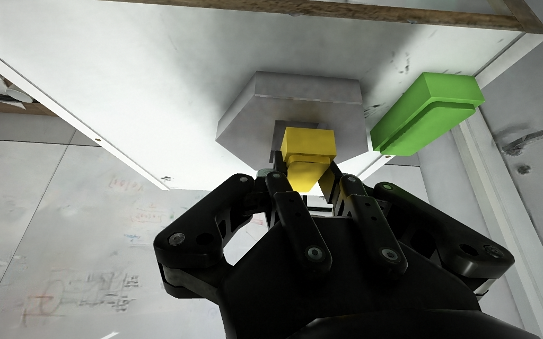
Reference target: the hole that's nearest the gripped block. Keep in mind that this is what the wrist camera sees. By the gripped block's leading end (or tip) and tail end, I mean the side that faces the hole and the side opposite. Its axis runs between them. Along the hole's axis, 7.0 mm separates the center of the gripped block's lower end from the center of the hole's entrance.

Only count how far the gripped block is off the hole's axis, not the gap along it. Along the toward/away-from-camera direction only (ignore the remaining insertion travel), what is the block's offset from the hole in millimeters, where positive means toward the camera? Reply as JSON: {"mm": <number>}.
{"mm": 3.3}

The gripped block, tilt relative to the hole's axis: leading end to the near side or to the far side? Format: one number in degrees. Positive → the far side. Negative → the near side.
+1

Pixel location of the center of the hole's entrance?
x=293, y=146

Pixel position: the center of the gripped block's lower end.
x=299, y=152

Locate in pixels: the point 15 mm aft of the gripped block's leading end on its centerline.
x=300, y=169

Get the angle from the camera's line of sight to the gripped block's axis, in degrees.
61

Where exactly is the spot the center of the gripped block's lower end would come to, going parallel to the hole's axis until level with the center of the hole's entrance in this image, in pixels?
x=299, y=144

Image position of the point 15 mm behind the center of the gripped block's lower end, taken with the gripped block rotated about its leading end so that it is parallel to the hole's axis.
x=300, y=169
